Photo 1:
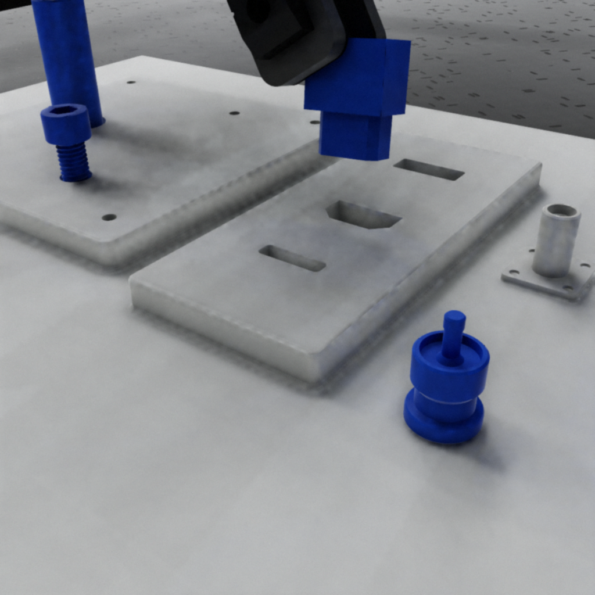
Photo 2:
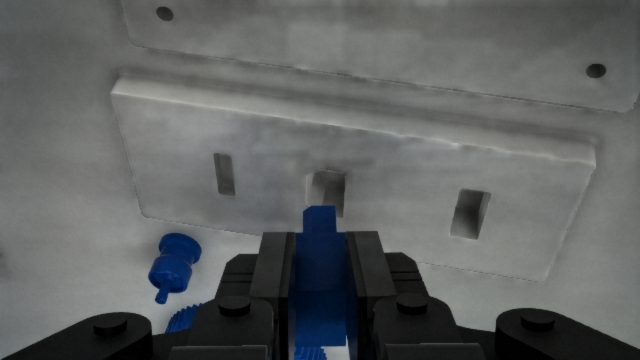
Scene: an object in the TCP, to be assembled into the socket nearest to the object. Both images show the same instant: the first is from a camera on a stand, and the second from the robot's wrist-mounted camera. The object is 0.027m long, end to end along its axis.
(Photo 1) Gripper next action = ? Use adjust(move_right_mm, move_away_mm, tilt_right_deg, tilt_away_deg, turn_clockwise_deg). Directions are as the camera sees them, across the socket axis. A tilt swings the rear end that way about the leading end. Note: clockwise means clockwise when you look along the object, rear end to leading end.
adjust(2.6, -2.7, -2, -13, 0)

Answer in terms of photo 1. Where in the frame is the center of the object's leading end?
[351, 156]

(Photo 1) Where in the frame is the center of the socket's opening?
[360, 215]

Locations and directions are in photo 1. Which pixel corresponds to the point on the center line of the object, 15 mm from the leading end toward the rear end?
[355, 91]

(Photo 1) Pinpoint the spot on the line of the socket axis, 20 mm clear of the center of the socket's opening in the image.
[362, 137]

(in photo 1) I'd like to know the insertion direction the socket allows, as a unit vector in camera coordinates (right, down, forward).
[0.01, 0.85, 0.53]

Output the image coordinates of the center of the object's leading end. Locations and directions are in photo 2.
[318, 228]

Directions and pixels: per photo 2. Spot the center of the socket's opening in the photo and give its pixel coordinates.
[325, 193]

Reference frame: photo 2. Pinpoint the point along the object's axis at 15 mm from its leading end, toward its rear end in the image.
[319, 277]

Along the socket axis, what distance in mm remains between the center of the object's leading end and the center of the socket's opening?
14.4 mm

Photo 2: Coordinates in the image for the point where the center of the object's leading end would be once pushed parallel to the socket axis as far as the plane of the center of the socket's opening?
[329, 185]

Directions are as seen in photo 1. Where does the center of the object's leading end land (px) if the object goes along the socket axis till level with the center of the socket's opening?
[349, 210]
